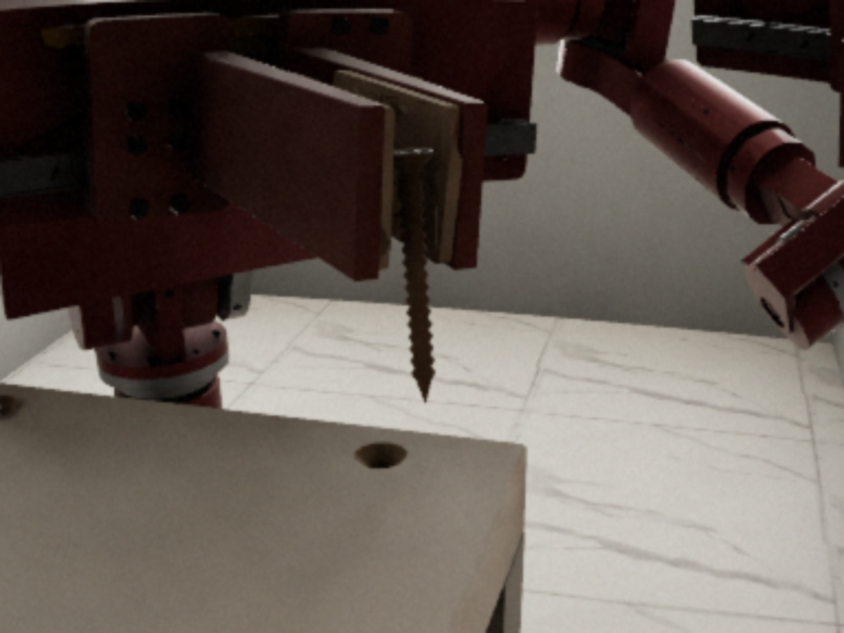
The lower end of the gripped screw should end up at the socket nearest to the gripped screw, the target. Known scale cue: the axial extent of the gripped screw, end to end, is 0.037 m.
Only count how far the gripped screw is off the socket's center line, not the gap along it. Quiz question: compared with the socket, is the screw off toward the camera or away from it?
Away from it

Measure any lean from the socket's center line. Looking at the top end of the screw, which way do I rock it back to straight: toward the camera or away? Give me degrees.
Toward the camera, 6.1°

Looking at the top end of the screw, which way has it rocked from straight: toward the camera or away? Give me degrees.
Away from the camera, 6.1°

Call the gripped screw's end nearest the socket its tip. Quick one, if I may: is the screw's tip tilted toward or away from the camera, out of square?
Toward

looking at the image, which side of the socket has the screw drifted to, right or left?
right

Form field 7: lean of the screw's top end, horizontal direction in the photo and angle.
Left, 2.6°

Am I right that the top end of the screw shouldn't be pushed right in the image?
No

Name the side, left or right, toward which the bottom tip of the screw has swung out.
right
